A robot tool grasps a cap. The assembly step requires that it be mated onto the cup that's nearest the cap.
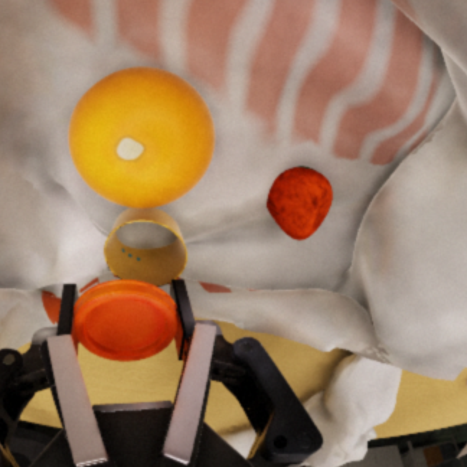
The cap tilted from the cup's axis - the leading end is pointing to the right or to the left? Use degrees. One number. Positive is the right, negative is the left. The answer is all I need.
-7

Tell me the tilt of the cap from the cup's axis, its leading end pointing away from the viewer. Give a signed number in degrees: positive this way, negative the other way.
2

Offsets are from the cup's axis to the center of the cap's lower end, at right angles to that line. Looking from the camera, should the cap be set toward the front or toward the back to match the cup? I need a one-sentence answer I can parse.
It should be set toward the front.

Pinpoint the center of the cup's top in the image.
[145, 256]

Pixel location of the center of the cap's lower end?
[125, 319]

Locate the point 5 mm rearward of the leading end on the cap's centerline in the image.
[125, 326]

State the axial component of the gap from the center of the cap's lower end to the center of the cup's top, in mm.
33.8 mm

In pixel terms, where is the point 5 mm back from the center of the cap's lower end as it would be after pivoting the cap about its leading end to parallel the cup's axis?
[124, 326]

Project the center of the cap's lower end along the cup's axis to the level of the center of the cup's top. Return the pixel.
[131, 276]
